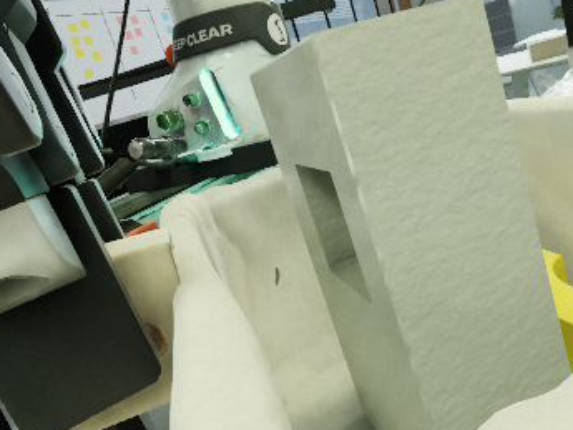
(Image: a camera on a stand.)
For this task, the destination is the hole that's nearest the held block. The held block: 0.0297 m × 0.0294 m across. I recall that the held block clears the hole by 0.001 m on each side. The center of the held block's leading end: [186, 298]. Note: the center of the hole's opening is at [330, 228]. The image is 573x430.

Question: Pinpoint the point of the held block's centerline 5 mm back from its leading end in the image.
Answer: [162, 306]

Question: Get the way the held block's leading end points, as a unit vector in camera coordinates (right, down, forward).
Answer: [0.88, -0.25, 0.40]

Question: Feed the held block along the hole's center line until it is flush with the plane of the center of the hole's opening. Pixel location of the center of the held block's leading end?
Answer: [334, 236]

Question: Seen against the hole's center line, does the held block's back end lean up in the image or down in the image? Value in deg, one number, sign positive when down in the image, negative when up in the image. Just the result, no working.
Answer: -5

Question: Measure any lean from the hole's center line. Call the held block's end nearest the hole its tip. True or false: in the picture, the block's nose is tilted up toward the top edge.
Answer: False

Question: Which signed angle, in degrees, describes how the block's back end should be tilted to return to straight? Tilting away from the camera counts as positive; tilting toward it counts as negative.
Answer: +2°

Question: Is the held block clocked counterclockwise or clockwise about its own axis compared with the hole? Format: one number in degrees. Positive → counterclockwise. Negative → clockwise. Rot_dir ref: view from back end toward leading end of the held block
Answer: +4
